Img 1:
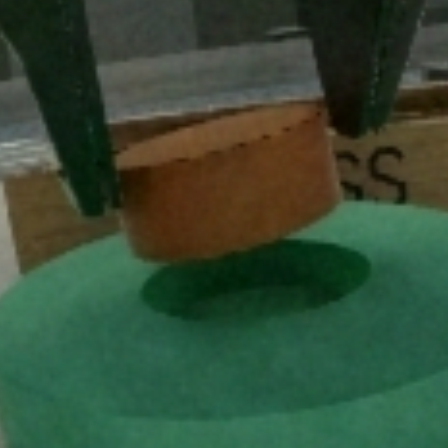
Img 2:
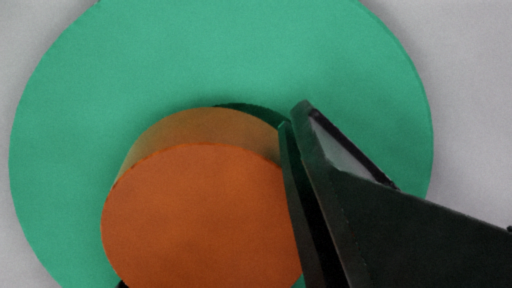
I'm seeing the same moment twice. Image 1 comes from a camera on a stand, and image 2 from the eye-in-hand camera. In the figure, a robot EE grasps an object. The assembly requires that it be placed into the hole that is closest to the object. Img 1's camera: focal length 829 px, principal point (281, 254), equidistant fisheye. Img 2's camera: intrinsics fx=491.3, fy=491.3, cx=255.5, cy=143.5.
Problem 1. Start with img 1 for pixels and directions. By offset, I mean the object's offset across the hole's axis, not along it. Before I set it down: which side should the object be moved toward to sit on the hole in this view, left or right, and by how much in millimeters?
Right, 2 millimeters

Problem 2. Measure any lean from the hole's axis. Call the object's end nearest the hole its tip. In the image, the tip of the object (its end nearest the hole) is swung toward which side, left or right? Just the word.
right

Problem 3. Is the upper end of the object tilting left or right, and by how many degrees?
Left, 8 degrees

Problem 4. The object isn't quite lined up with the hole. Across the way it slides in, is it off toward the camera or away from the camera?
away

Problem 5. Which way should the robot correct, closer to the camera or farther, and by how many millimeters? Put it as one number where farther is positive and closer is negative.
-5 mm
